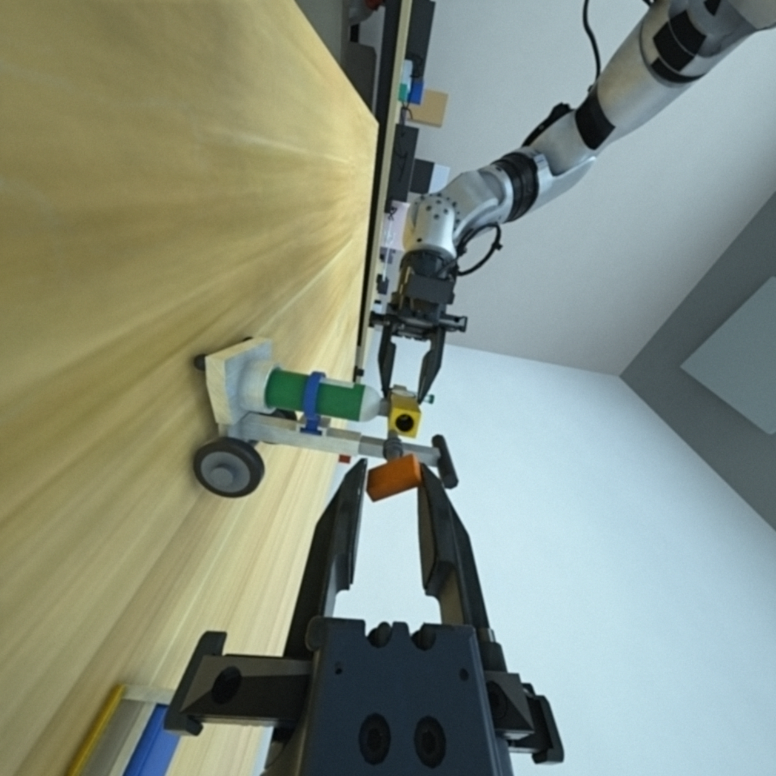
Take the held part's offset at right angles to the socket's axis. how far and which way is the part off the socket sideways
8.3 mm left
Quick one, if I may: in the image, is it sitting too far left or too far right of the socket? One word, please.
left
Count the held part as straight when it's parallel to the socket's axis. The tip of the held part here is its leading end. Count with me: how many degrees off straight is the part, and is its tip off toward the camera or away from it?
11 degrees, toward the camera.
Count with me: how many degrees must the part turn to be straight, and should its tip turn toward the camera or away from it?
11 degrees, away from the camera.
